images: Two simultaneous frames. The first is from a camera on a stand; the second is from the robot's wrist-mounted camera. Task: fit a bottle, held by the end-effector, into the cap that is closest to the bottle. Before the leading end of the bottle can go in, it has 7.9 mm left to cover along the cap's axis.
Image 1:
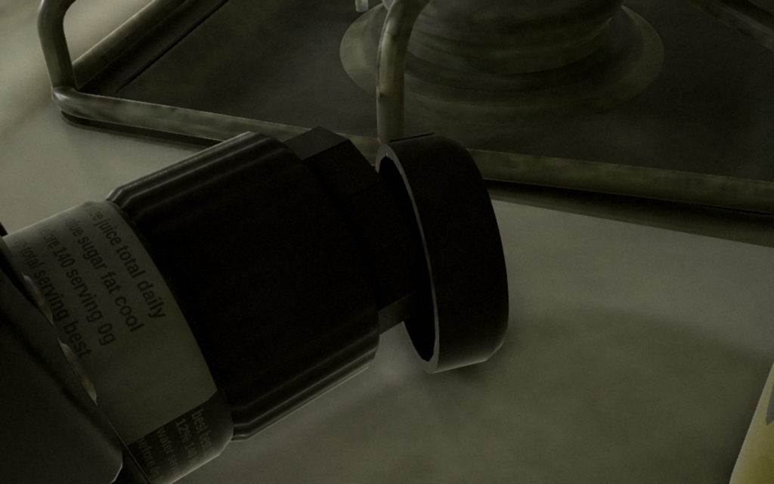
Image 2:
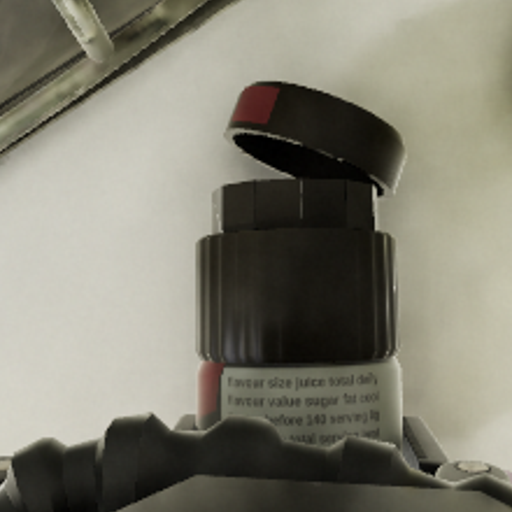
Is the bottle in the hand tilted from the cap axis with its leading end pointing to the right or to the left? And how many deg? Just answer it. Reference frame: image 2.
21° left
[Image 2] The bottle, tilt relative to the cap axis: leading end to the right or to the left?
left
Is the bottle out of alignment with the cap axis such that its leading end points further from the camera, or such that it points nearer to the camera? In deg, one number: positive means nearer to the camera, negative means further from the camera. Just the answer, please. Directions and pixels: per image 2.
0
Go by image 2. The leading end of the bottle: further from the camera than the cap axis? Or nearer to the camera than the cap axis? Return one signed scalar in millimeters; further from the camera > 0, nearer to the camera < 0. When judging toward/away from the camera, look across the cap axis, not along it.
-9.4
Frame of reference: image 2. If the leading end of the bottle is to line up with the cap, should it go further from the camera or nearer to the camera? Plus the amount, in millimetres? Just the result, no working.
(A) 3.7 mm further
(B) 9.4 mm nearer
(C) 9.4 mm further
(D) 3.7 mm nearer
C
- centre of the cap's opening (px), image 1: (404,259)
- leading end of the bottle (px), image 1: (356,225)
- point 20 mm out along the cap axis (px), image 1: (293,282)
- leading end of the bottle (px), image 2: (295,191)
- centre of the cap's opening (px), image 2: (307,166)
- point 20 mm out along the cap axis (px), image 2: (277,248)
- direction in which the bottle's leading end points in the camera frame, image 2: [-0.02, -0.99, 0.15]
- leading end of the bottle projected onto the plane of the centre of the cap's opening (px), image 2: (307,157)
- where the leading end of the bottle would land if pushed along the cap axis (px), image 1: (402,216)
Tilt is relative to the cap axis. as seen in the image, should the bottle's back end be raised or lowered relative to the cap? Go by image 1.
it should be raised.
